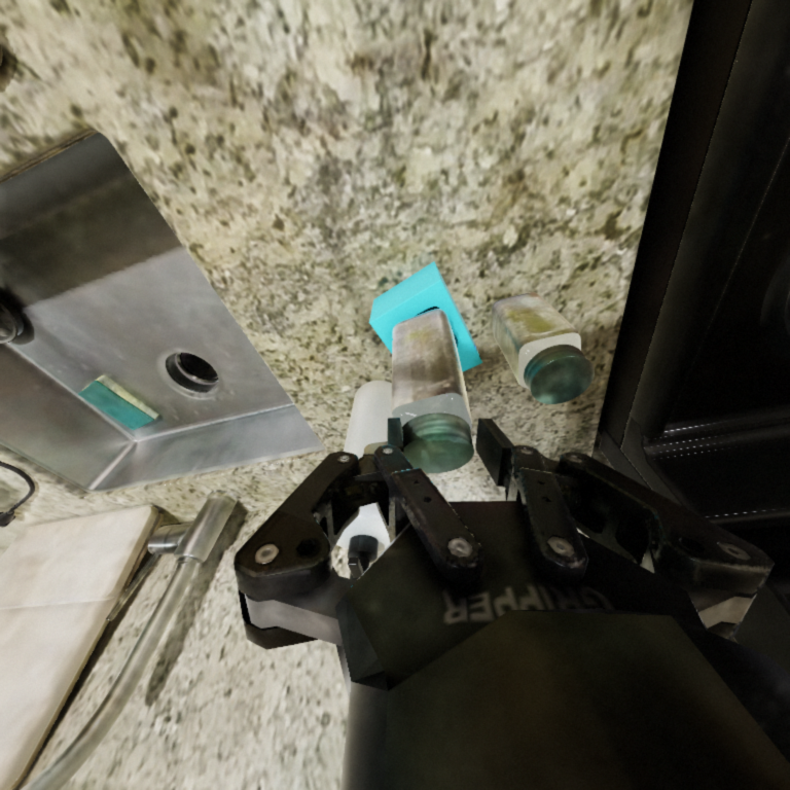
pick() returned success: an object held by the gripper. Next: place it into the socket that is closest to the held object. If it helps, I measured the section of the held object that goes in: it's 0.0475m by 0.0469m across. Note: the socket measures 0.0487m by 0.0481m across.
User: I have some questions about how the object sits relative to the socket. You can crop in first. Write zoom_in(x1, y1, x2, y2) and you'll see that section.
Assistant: zoom_in(280, 250, 540, 510)
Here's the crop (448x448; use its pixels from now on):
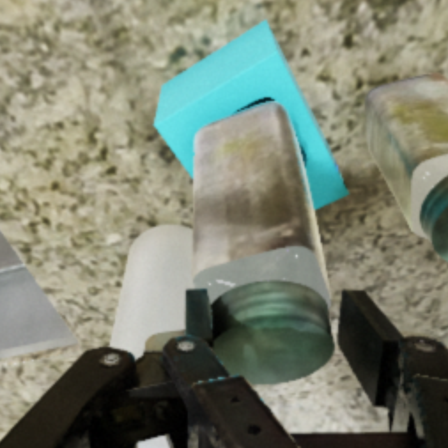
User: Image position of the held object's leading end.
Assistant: (249, 148)
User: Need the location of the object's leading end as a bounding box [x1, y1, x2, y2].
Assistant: [189, 94, 304, 193]
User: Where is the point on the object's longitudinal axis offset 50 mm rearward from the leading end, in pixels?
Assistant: (259, 218)
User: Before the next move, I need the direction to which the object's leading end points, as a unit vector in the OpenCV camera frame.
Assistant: [-0.01, -0.74, 0.67]
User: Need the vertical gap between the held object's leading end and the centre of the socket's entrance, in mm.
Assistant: 5.8 mm
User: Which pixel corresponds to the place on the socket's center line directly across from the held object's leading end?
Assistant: (251, 159)
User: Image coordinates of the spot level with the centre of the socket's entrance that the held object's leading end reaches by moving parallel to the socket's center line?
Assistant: (248, 142)
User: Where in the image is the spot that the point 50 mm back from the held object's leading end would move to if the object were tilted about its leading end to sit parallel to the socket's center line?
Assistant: (257, 204)
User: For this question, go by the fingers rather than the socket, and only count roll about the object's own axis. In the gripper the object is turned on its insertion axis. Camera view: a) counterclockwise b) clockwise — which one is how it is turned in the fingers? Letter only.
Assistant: a
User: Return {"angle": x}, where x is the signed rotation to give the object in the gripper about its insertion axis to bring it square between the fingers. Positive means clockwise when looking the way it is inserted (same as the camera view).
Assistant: {"angle": 24.0}
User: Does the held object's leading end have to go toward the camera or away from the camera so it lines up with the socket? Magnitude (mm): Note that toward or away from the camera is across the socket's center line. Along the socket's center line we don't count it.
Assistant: away, 6.2 mm
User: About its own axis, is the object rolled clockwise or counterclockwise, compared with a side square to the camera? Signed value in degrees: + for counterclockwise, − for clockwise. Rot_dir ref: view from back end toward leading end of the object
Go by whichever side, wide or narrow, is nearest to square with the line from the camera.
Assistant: 11.5
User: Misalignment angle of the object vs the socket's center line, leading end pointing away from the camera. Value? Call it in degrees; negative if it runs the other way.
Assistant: -9.0
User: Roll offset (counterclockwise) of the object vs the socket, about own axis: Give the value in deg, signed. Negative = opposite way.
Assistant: -9.4
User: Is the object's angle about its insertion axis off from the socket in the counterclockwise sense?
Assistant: No.
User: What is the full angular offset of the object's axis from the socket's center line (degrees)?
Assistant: 9.0 deg
